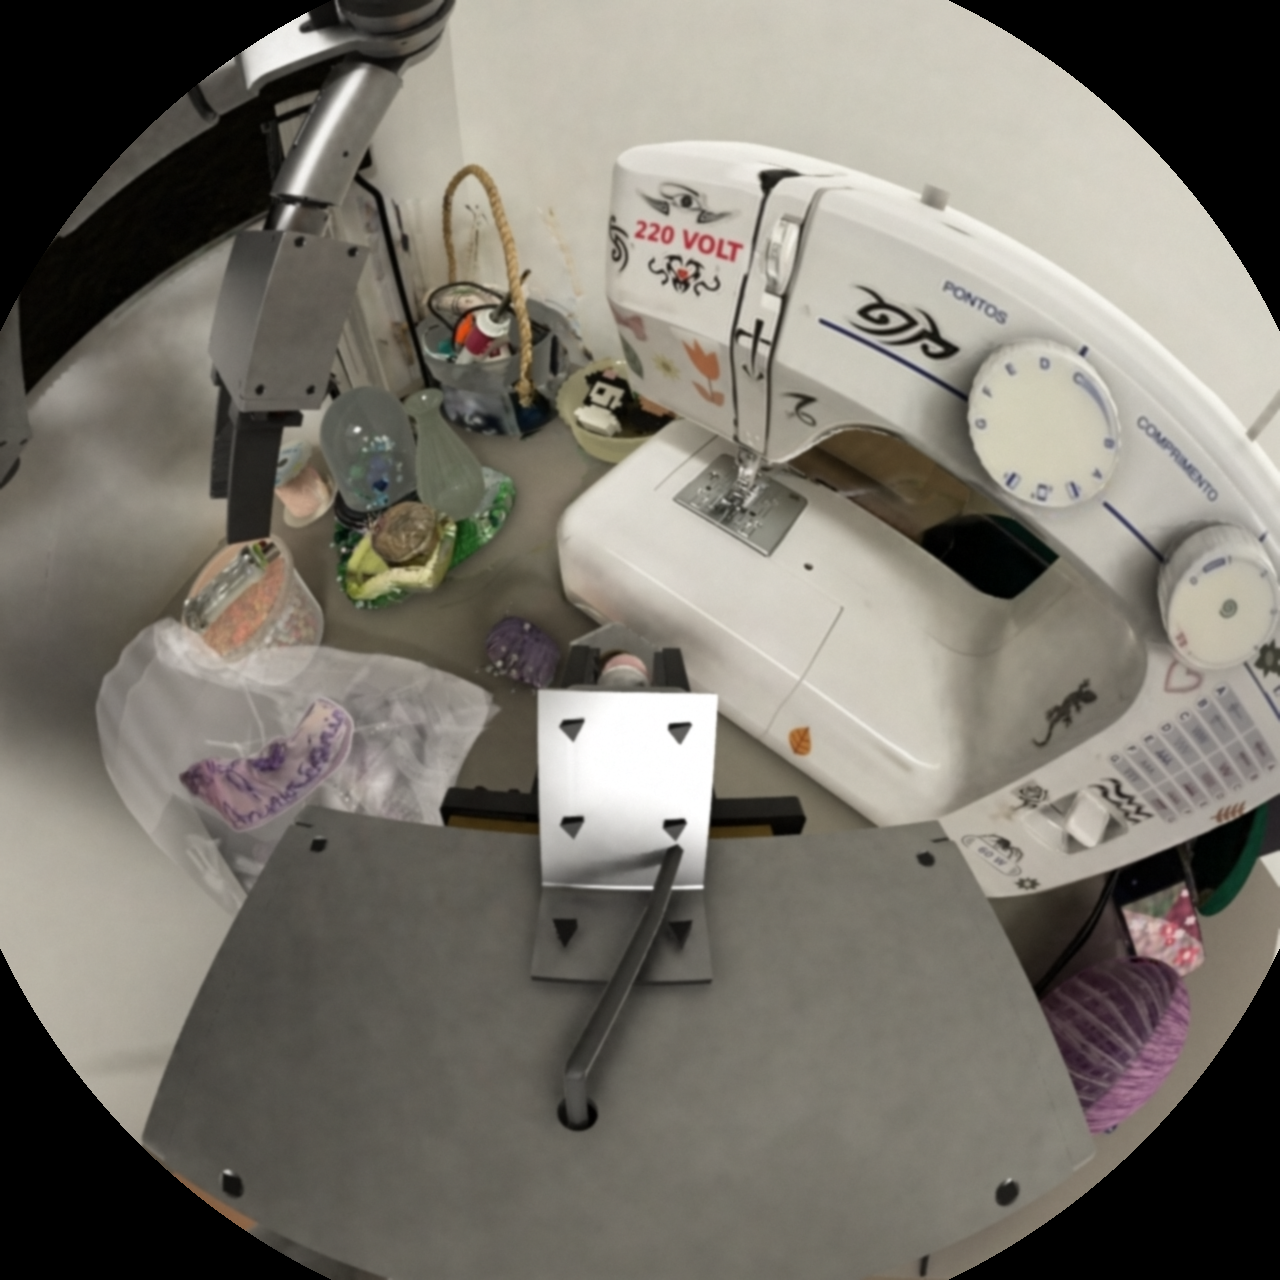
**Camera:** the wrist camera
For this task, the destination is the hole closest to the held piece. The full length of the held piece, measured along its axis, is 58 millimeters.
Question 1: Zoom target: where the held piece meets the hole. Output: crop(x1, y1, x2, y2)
crop(580, 610, 680, 710)
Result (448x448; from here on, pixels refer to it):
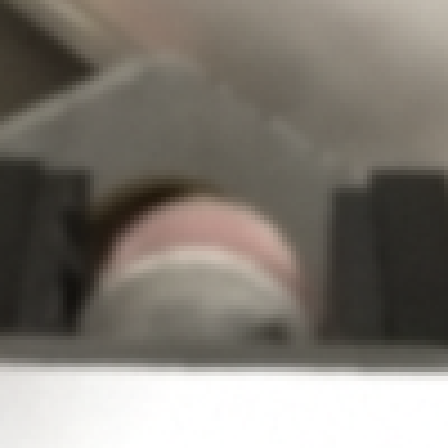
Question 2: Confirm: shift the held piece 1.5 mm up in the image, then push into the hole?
Not yet. That move goes the wrong way. Tilt the held piece's back end 8° right, pivoting on its leading end. Move the held piece 1.5 mm down in the image. Then slide it straight in.
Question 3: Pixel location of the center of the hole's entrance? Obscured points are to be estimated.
(161, 288)
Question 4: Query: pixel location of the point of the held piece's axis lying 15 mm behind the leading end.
(198, 319)
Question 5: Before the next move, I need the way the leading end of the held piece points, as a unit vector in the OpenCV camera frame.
[-0.03, -0.04, 1.00]
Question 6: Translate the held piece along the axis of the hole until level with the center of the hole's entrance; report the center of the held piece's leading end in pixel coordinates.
(162, 275)
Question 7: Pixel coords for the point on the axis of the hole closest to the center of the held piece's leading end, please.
(197, 316)
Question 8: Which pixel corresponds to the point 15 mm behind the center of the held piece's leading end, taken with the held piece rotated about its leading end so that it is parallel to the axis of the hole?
(221, 318)
